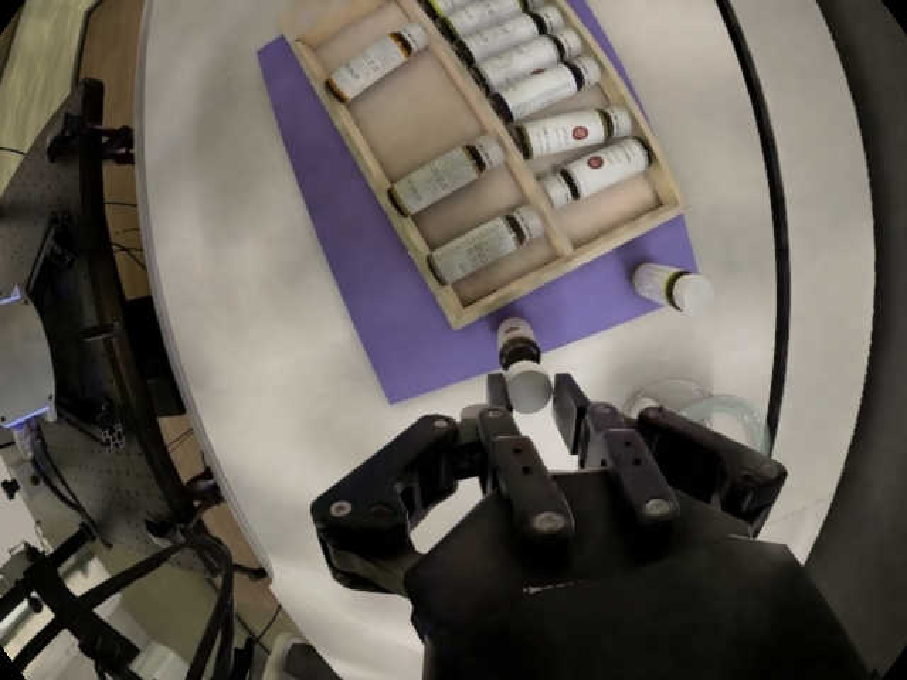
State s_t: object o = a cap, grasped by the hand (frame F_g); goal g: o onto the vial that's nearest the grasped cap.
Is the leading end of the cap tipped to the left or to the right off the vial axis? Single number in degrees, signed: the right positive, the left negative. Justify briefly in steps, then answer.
Leading end at (524, 381)
10 mm back along its center line: (528, 389)
If it were straight, that would be at (526, 389)
The difference has a component of 1.7 px to the right
At about 2.25 px/mm, that's 1.7 / 2.25 = 0.8 mm
Its tail end leans asin(0.8 / 10) = 5° that way, so its leading end points to the left
Answer: -5
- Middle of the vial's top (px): (521, 362)
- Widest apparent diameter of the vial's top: 34 px
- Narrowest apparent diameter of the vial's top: 32 px
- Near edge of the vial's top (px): (517, 346)
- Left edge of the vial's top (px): (504, 366)
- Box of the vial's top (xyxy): [504, 346, 537, 378]
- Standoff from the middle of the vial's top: 27.5 mm
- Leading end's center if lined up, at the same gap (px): (525, 381)
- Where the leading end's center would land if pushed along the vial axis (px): (520, 362)
